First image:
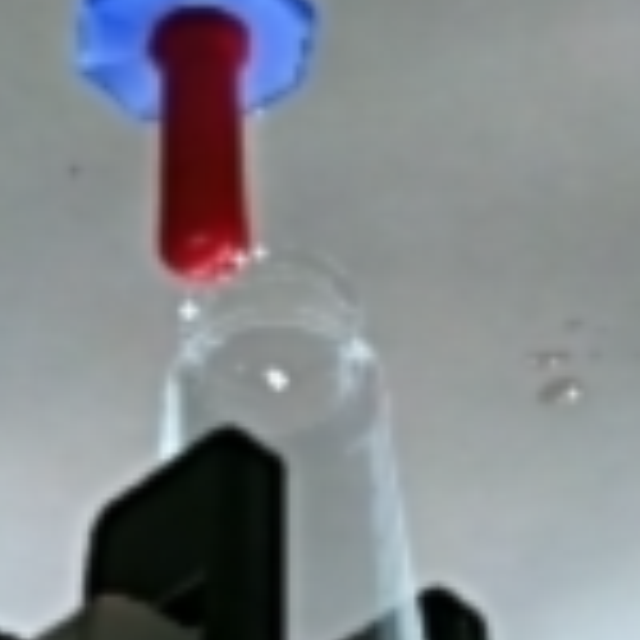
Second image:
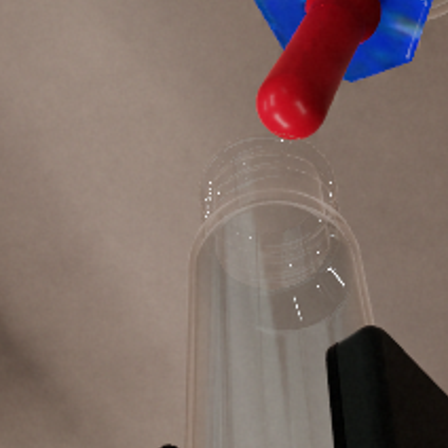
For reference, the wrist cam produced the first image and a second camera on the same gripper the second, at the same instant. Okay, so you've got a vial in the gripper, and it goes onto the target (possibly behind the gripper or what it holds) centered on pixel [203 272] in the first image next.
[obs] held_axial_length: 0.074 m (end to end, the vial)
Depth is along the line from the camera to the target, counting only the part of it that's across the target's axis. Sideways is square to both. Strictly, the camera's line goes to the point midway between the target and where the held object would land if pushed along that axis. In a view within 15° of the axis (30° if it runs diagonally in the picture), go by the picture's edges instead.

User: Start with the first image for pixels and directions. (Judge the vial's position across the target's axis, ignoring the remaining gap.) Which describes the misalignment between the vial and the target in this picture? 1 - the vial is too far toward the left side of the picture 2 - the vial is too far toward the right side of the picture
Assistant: 2
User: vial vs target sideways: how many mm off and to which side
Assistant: 9 mm, right
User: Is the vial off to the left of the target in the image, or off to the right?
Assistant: It's off to the right.
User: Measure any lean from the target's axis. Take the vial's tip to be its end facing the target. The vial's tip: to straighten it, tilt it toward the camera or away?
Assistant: Toward, by 22°.
